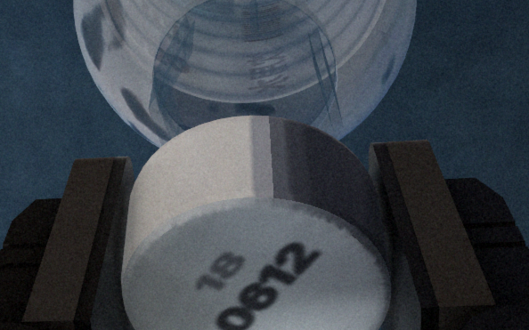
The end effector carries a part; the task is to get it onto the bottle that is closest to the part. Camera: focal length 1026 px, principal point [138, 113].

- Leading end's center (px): [251, 207]
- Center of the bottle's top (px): [245, 119]
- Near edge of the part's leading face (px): [249, 109]
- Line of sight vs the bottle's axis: 26.3°
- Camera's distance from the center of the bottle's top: 13.4 cm
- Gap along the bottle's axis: 9.7 mm
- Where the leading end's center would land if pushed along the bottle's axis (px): [250, 169]
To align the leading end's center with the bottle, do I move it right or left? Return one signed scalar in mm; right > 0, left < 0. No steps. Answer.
-0.5
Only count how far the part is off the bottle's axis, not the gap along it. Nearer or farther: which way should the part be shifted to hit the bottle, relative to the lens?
Nearer
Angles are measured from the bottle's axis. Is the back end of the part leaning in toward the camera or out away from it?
away
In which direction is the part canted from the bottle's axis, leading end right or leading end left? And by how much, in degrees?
Left, 0.1°
